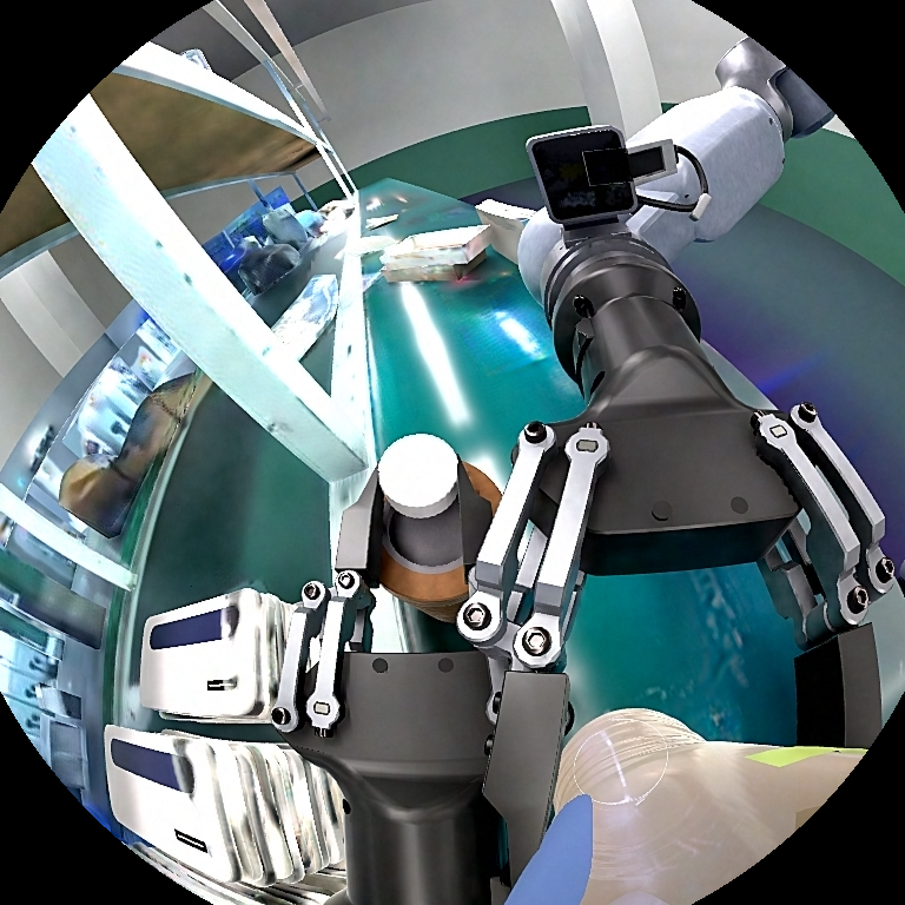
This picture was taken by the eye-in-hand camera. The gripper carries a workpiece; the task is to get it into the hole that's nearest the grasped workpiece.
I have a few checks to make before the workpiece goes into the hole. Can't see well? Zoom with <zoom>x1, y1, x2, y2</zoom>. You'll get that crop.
<zoom>310, 370, 550, 610</zoom>
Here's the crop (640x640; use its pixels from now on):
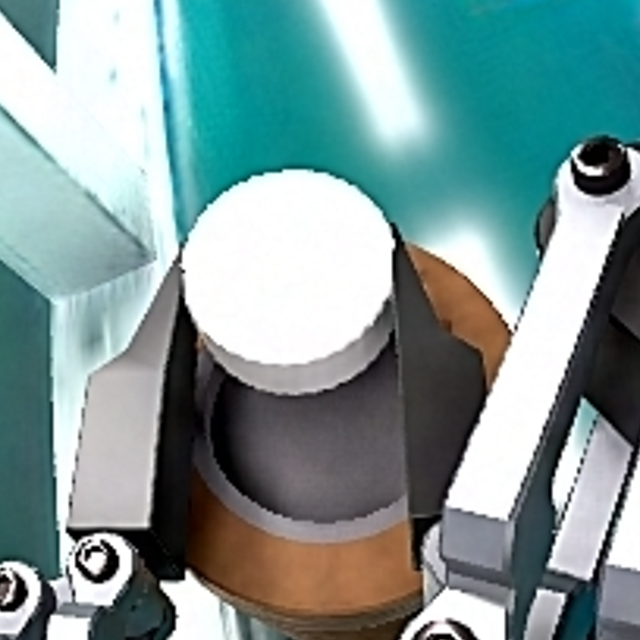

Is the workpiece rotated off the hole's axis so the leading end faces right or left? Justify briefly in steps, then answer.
Leading end at x=297, y=298
10 mm back along its center line: x=290, y=274
If it were straight, that would be at x=293, y=271
The difference has a component of 3.6 px left
At about 5.85 px/mm, that's 3.6 / 5.85 = 0.6 mm
Its rear end leans asin(0.6 / 10) = 3° that way, so its leading end points right
Final answer: right

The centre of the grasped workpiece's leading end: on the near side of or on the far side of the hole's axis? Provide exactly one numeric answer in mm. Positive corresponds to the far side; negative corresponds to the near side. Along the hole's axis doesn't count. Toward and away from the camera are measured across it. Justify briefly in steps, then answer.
Leading end at x=297, y=298, hole at x=324, y=404
Gap along the axis ≈ 4.1 mm
Pushed straight in, it lands at x=298, y=309
Its miss has a component of 97.9 px to the far side
Scale that way ≈ 5.06 px/mm
Offset = 97.9 / 5.06 = 19.3 mm
Final answer: 19.3

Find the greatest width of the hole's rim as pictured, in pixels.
244 px

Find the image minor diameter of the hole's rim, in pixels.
224 px

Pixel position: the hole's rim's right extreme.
x=445, y=389

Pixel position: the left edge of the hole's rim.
x=203, y=417

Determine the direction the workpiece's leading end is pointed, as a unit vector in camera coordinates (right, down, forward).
[0.04, 0.49, 0.87]

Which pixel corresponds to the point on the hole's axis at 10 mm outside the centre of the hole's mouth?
x=322, y=382

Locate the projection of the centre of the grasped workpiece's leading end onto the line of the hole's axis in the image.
x=323, y=395
